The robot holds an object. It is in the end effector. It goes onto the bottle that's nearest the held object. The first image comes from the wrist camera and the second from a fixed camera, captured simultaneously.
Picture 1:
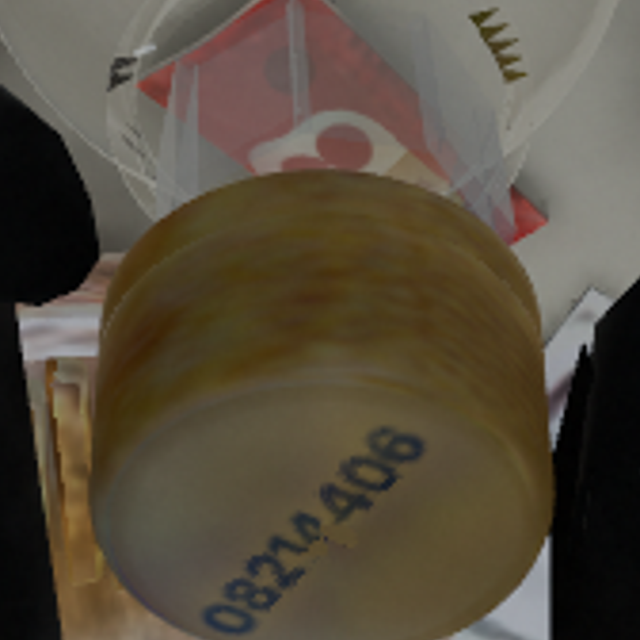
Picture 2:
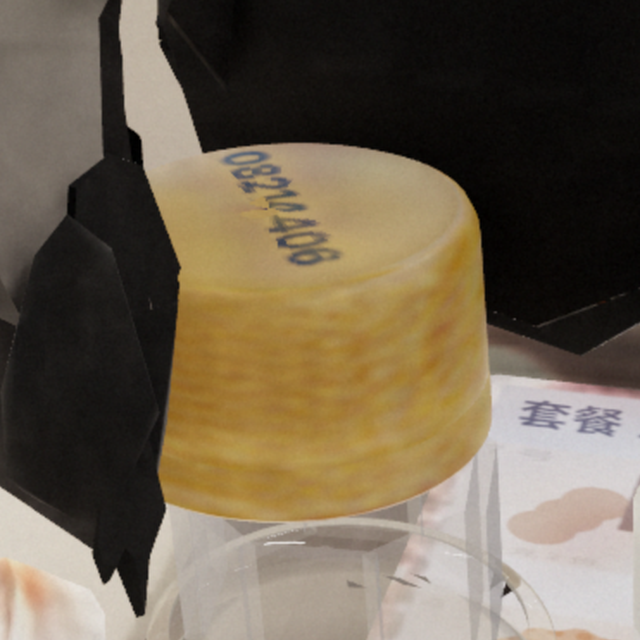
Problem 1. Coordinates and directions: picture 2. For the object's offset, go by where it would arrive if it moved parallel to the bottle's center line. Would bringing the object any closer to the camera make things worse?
No
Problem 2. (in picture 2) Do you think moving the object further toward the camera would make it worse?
No
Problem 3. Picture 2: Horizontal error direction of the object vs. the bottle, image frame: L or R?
L
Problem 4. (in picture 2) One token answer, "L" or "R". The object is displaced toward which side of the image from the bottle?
L
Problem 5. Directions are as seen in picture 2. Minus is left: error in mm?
-3.0 mm
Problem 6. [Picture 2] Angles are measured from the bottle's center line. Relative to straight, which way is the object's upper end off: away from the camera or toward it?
Its upper end is off away from the camera.
